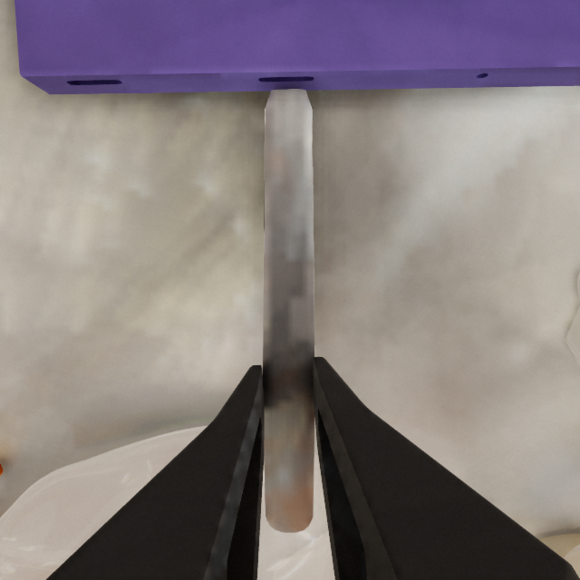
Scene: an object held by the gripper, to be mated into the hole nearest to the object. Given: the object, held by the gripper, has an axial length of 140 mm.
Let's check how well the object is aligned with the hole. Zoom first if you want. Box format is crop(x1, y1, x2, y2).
crop(180, 20, 430, 270)
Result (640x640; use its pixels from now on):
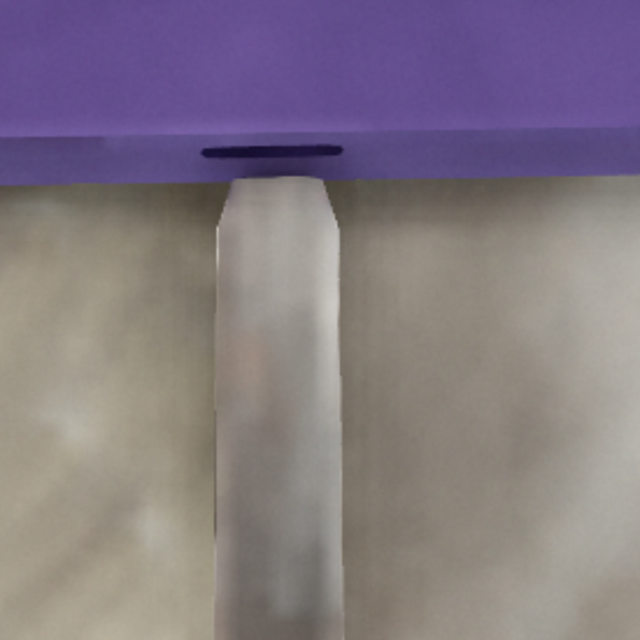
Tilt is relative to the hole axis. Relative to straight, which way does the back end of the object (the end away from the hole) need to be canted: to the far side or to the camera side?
Camera side
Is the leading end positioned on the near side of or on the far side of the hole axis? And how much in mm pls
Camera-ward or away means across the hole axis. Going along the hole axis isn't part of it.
3.7 mm to the far side
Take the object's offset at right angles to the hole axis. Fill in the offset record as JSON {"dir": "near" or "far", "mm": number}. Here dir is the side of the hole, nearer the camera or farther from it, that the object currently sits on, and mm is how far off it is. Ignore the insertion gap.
{"dir": "far", "mm": 3.7}
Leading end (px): (277, 177)
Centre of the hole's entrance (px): (272, 151)
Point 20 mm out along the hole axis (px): (273, 391)
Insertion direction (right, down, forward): [-0.01, -1.00, -0.09]
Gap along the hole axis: 0.6 mm
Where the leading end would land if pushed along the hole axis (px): (277, 170)
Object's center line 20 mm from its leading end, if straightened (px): (279, 406)
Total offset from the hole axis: 3.7 mm
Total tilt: 15 deg
